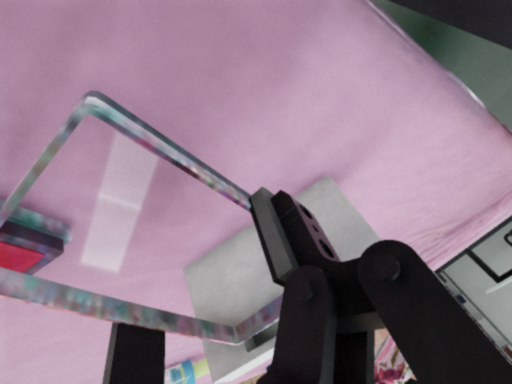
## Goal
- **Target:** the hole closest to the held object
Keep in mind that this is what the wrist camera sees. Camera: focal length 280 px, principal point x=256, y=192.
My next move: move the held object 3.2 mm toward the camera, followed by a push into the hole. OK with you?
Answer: No. Tilt the held object's rear end 17 degrees toward the camera, pivoting on its leading end. Then make that move, and guide it straight in.
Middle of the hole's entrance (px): x=299, y=310
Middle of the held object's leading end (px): x=286, y=303
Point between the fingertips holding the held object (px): x=199, y=260
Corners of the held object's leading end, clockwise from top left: x=234, y=329, x=338, y=257, x=348, y=272, x=238, y=346
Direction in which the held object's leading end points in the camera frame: [0.63, 0.49, 0.61]
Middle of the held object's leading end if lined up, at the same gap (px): x=291, y=306
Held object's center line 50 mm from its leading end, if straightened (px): x=247, y=284
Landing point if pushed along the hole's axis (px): x=294, y=307
